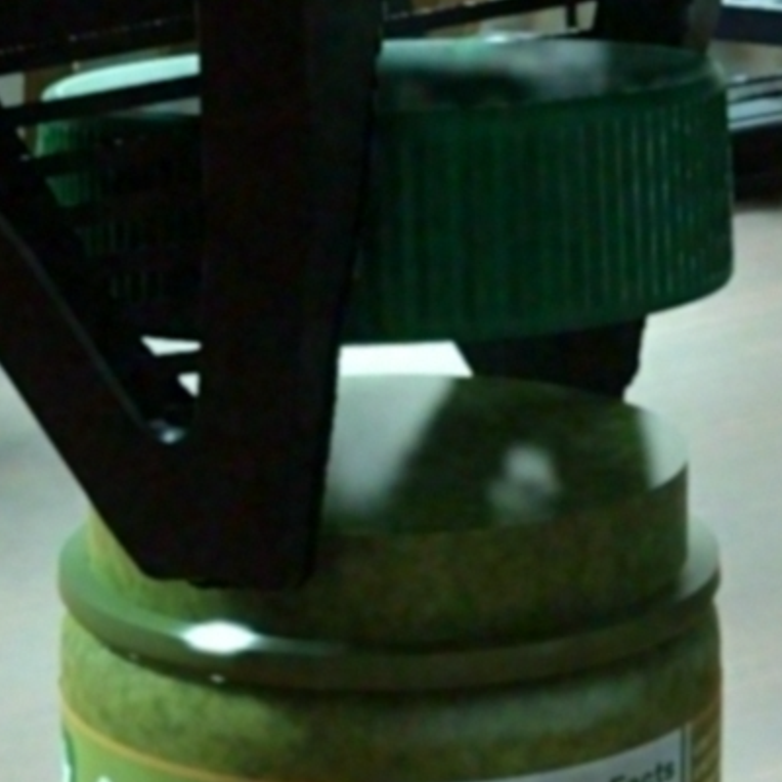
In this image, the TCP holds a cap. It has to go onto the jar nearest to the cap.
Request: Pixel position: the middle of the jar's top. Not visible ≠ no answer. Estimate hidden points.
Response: (386, 444)

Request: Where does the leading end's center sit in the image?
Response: (389, 283)

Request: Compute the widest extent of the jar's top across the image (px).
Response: 602

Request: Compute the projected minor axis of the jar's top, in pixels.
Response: 153

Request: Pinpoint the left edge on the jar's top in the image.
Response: (83, 448)

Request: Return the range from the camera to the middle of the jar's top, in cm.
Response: 32.0 cm

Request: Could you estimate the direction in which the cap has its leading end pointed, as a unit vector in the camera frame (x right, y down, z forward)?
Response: [0.05, 0.97, 0.22]

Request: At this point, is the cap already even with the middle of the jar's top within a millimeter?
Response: no

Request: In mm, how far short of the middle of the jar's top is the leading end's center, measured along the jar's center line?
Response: 16 mm

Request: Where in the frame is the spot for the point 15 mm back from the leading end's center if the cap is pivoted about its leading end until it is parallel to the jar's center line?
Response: (387, 129)

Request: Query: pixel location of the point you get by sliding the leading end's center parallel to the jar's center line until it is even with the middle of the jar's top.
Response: (391, 442)

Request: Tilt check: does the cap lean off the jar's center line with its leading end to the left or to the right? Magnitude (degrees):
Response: 1.4 degrees right

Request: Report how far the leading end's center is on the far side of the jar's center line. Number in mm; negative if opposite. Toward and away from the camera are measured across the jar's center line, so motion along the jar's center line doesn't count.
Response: 0

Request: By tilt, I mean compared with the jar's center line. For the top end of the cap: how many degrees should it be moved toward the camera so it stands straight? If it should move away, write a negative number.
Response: +2.4°

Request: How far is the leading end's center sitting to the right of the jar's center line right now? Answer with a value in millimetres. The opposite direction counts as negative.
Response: 0
